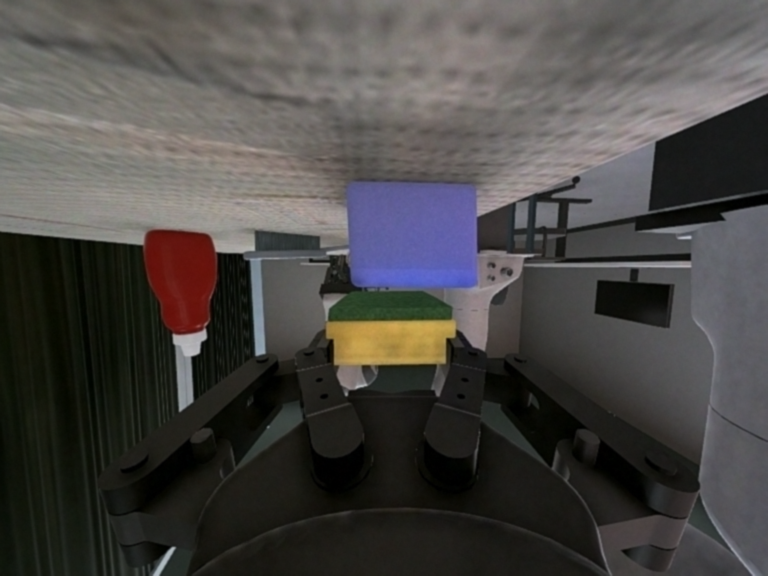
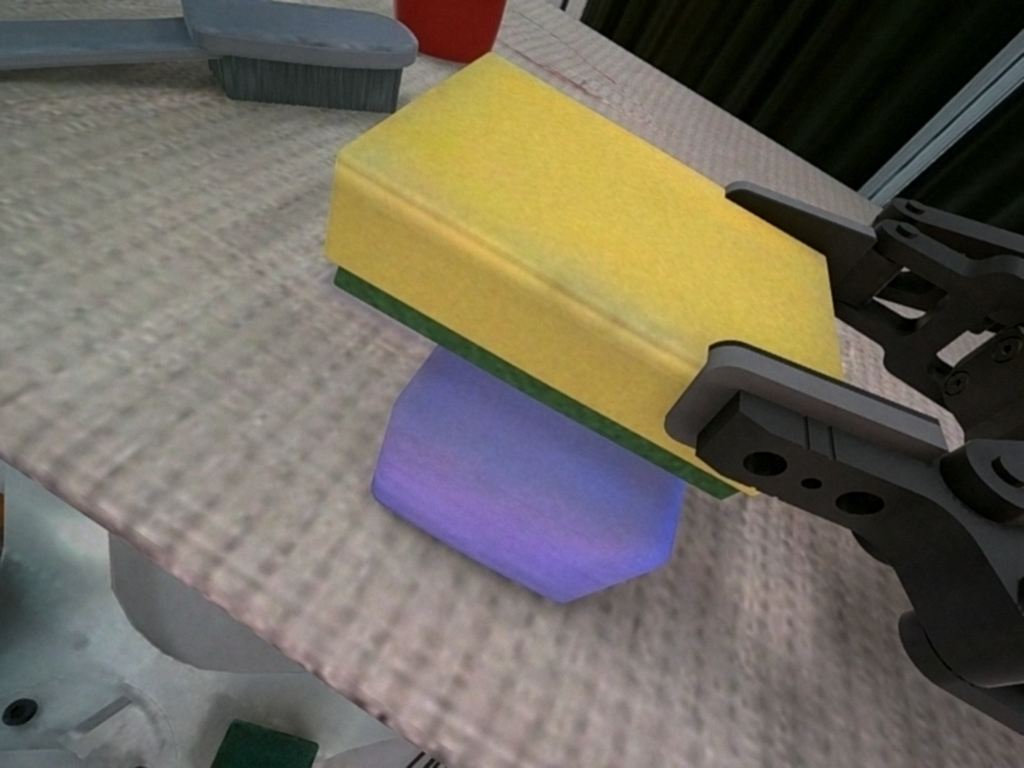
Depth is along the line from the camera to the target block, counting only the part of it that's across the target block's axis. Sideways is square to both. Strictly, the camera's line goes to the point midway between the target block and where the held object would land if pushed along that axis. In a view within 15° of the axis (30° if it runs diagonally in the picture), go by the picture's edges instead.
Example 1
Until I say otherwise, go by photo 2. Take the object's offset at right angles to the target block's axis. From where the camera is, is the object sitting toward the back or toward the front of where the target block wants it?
back
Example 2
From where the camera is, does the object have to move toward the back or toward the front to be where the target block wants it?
front
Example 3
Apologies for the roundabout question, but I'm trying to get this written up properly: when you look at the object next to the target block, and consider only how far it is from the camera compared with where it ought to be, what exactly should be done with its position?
Move it closer to the camera
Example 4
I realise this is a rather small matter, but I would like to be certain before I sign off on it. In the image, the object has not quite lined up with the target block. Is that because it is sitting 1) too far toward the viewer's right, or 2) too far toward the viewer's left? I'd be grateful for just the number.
2
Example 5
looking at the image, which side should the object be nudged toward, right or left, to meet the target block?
right
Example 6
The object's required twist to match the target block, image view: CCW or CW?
CW
